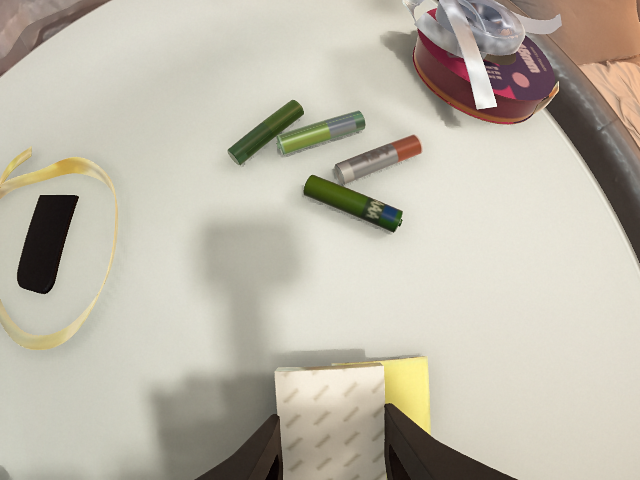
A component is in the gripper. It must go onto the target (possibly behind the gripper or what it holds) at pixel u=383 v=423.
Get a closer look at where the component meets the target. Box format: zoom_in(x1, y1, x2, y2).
zoom_in(170, 170, 480, 480)
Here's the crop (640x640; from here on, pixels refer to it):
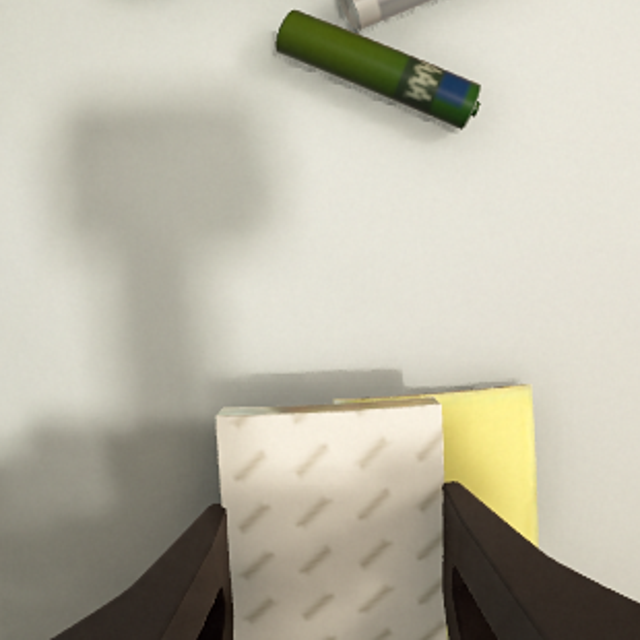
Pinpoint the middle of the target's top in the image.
x=440, y=523
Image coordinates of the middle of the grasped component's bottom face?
x=335, y=538
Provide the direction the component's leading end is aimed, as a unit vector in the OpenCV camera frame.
[0.02, 0.21, 0.98]
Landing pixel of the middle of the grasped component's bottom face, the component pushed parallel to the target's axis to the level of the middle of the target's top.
x=335, y=528
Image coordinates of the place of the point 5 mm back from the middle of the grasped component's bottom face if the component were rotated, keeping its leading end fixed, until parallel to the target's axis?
x=335, y=545
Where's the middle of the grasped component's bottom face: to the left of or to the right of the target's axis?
left
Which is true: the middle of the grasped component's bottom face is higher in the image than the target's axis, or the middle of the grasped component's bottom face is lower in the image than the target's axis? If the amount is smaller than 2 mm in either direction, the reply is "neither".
neither
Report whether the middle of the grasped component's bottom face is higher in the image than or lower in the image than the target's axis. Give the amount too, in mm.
lower, 0.3 mm
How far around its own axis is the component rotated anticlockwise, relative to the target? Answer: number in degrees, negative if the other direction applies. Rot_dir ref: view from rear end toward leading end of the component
0.5
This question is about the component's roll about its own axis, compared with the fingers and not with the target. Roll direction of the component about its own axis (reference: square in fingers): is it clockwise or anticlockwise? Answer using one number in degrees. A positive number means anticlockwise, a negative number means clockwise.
0.9
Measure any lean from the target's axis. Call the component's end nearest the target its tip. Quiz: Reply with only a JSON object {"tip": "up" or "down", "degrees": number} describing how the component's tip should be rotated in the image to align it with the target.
{"tip": "down", "degrees": 7.0}
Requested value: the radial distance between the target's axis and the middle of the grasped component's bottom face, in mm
19.4 mm
